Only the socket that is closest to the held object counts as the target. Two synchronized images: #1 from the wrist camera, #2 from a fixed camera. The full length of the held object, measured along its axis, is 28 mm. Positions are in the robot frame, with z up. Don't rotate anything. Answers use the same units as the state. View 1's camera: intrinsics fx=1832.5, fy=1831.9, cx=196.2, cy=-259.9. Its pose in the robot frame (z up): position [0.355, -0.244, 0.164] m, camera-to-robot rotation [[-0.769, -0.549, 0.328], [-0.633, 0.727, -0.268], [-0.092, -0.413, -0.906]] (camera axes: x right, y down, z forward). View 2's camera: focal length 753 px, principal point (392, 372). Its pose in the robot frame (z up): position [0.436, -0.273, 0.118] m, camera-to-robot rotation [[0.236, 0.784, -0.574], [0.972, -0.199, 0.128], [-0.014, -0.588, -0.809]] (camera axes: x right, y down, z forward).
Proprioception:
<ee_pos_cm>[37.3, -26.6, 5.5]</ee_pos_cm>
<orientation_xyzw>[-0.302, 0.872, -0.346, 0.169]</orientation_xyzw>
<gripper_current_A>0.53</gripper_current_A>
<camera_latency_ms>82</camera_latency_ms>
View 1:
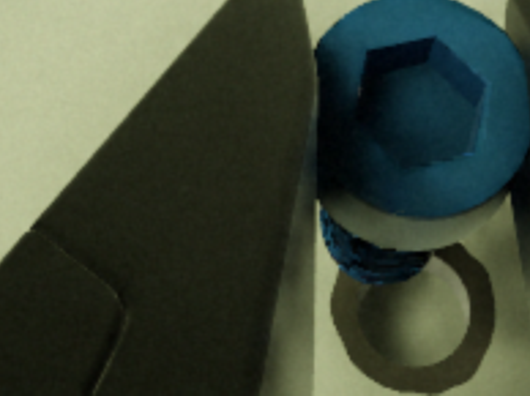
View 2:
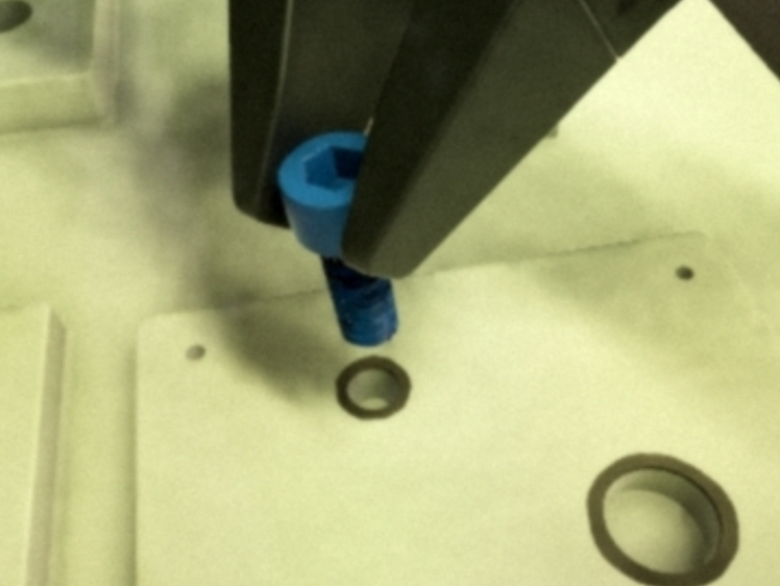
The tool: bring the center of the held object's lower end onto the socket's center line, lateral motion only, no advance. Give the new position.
[36.9, -26.5, 5.5]
